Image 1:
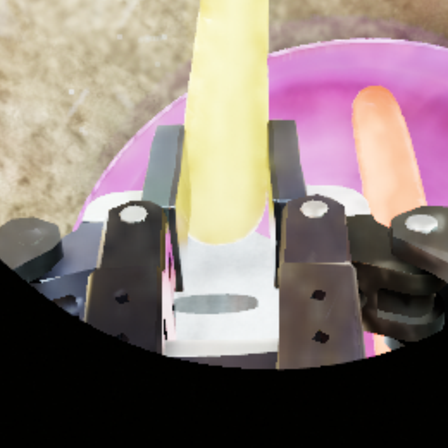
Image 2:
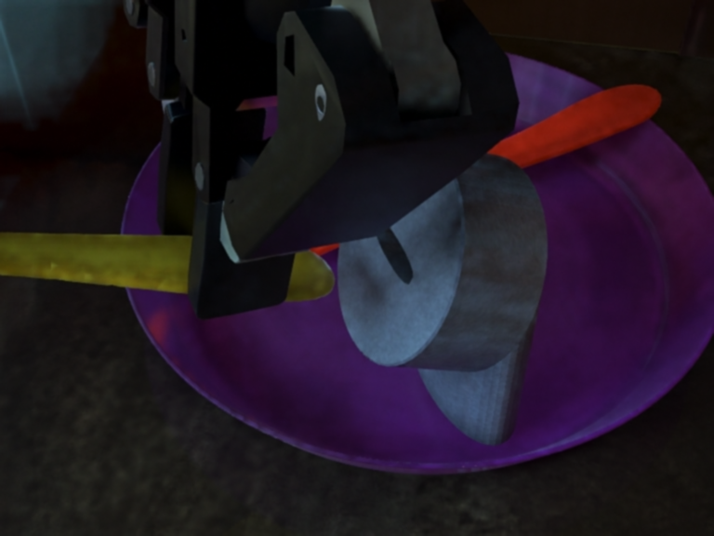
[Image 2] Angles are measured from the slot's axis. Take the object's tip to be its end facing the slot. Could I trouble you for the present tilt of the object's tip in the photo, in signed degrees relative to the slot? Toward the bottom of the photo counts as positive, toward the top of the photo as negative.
-5°

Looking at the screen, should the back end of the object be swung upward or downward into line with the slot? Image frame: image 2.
upward

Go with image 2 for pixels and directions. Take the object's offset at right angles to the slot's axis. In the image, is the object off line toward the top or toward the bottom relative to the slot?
Toward the bottom

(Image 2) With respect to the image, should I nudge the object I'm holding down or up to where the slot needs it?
up

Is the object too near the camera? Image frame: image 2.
No

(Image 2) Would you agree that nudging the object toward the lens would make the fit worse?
No
